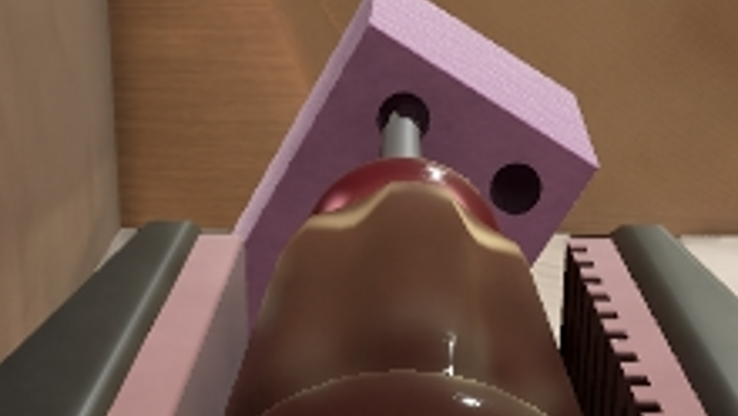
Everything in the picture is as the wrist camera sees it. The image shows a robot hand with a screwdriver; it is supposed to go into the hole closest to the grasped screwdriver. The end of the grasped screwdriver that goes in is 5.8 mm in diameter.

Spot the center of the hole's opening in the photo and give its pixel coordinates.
[403, 119]
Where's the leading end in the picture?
[400, 129]
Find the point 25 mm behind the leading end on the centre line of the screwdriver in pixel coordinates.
[400, 151]
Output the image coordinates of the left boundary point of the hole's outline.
[376, 119]
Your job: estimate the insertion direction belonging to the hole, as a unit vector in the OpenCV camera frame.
[0.05, -0.51, 0.86]
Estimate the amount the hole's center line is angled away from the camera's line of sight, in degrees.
13 degrees
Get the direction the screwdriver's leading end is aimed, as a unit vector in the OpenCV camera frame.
[0.03, -0.41, 0.91]
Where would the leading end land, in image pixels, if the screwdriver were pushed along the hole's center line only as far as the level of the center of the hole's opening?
[402, 107]
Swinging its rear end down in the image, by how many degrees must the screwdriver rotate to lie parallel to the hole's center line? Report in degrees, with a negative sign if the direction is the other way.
6
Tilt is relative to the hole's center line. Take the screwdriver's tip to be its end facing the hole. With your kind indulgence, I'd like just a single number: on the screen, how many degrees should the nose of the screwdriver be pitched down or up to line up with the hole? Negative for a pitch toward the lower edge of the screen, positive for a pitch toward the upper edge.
+6°
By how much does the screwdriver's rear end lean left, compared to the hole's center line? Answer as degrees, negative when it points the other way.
-1
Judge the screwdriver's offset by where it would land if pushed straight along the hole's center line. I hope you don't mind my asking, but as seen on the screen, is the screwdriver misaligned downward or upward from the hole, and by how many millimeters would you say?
Upward, 1.9 mm
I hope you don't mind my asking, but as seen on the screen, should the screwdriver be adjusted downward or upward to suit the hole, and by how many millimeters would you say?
Downward, 1.9 mm
